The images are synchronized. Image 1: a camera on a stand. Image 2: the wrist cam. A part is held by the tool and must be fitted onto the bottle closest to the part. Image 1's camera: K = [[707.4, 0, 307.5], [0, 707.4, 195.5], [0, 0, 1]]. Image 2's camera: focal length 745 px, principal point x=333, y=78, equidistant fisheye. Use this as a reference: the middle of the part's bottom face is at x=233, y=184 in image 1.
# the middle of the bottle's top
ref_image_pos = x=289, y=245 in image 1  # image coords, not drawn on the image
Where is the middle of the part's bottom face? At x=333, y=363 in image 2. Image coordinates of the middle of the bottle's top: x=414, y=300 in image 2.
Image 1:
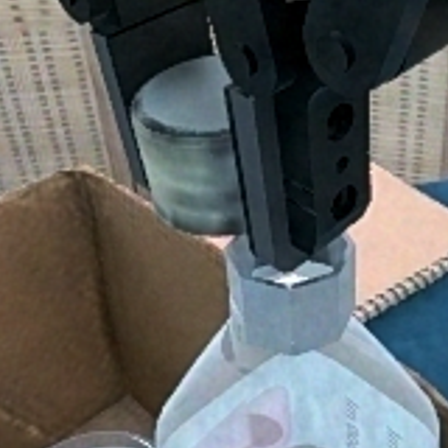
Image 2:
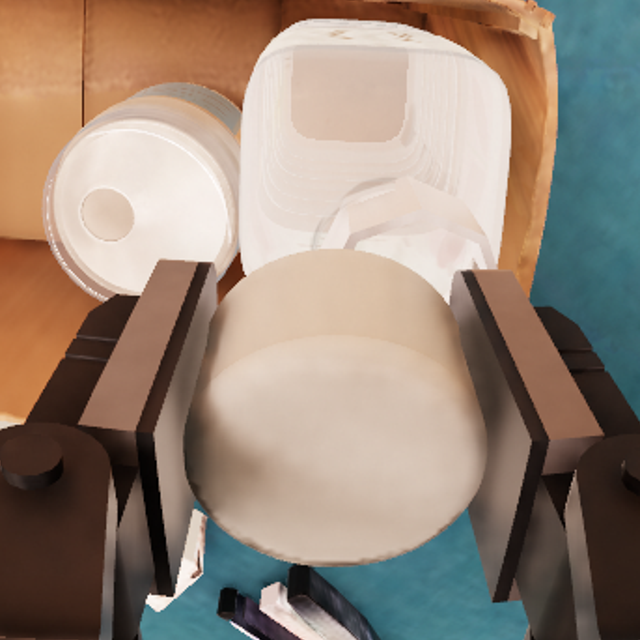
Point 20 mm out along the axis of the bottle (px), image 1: x=284, y=160
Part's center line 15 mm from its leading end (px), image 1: x=221, y=119
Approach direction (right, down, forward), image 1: [0.04, 0.83, 0.56]
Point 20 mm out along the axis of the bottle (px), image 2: x=433, y=371
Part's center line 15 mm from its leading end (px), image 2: x=334, y=438
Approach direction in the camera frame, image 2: [-0.01, -0.12, 0.99]
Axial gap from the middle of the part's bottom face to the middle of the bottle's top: 11.8 mm
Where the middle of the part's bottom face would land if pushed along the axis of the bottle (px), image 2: x=332, y=323
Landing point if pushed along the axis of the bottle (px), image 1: x=239, y=232
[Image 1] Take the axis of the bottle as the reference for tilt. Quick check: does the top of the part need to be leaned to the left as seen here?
No.
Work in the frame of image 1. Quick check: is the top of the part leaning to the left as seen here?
Yes.
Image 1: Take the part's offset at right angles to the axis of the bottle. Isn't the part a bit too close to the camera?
No
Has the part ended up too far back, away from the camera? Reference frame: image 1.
Yes
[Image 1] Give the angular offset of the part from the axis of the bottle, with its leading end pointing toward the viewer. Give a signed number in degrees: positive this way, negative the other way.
-3
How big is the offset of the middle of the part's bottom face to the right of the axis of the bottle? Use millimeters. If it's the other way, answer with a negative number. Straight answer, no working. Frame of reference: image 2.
-11.6
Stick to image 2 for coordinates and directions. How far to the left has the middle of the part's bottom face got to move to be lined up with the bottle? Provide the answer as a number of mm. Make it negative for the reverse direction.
-11.6
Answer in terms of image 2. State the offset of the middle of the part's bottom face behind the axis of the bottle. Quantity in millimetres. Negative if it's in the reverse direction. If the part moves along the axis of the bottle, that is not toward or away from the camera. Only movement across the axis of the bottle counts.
1.6
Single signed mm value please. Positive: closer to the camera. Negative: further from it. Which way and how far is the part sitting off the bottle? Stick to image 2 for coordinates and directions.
-1.6
